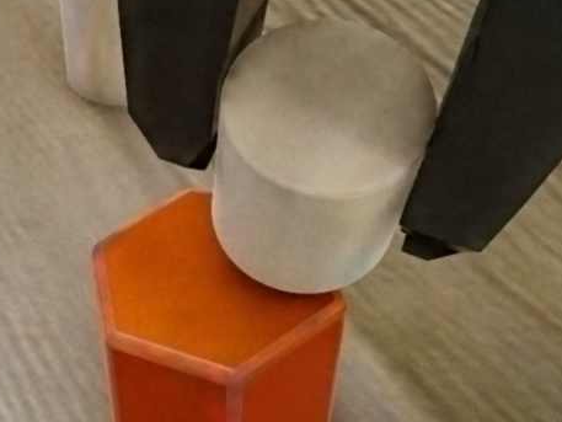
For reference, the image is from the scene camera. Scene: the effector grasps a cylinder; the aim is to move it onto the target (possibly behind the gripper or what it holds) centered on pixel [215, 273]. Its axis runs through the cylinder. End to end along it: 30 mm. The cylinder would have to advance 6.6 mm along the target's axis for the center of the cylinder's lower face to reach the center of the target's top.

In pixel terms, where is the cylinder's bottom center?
(302, 212)
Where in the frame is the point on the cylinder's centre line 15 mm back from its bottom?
(313, 162)
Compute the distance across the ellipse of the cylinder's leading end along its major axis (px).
183
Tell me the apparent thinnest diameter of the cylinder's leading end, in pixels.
158
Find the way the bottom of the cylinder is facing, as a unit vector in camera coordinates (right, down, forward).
[0.02, 0.42, 0.91]
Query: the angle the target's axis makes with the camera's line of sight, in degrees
42
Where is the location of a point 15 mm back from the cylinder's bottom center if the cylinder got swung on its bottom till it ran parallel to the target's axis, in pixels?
(309, 139)
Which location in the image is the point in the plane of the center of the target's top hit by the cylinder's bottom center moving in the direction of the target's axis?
(299, 241)
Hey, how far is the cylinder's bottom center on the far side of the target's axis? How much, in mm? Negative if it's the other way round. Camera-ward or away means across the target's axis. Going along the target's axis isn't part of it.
+7.9
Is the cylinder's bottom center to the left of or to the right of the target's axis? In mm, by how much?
13.4 mm right
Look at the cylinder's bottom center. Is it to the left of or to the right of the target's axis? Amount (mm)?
13.4 mm right
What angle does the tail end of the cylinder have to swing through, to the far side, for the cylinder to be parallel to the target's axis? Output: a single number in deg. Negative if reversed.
+17
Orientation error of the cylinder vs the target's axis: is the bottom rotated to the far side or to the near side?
Far side
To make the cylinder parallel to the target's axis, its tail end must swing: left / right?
Left
